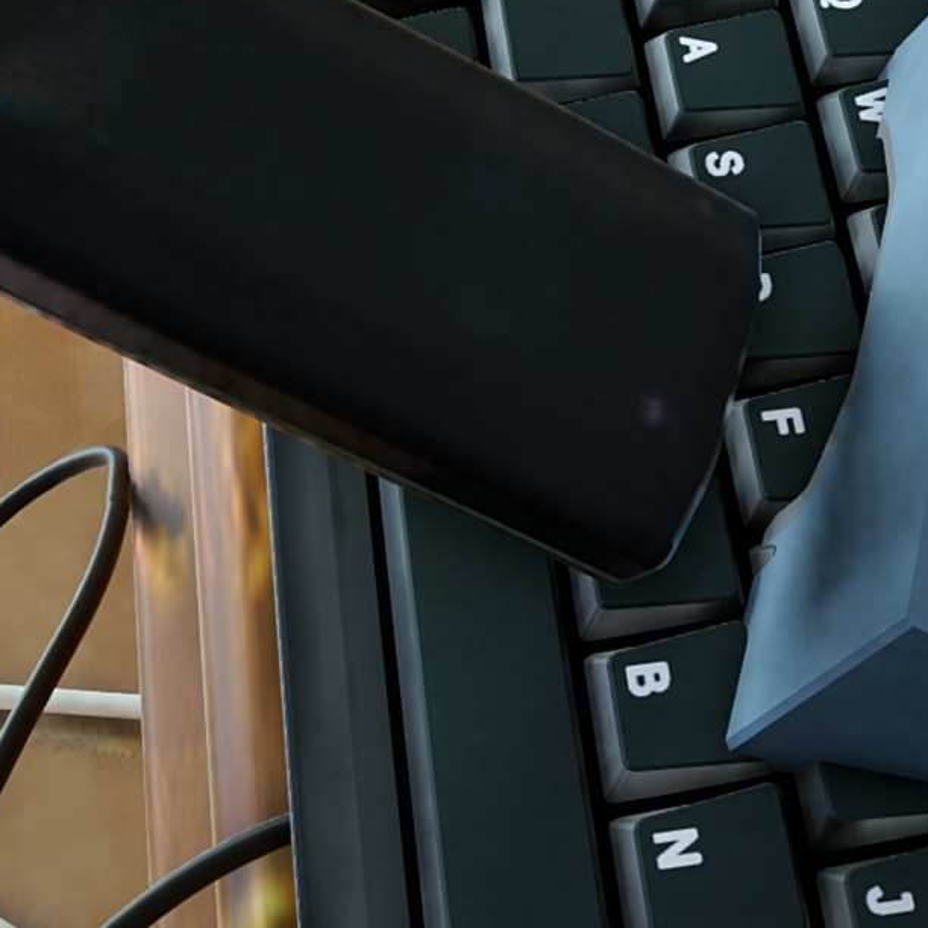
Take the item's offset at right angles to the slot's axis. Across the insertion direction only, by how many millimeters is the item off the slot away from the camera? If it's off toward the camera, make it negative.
-16.1 mm

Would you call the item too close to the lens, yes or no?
Yes

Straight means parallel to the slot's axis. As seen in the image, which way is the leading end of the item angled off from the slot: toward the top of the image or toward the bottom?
bottom

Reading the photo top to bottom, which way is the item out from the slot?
Toward the bottom

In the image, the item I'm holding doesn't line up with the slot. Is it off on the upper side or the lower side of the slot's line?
lower

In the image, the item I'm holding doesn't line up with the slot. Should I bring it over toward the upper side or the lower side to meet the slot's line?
upper

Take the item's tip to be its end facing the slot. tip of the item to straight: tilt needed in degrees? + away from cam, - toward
-3°

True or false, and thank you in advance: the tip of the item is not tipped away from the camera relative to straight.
False

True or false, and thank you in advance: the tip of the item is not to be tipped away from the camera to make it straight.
True
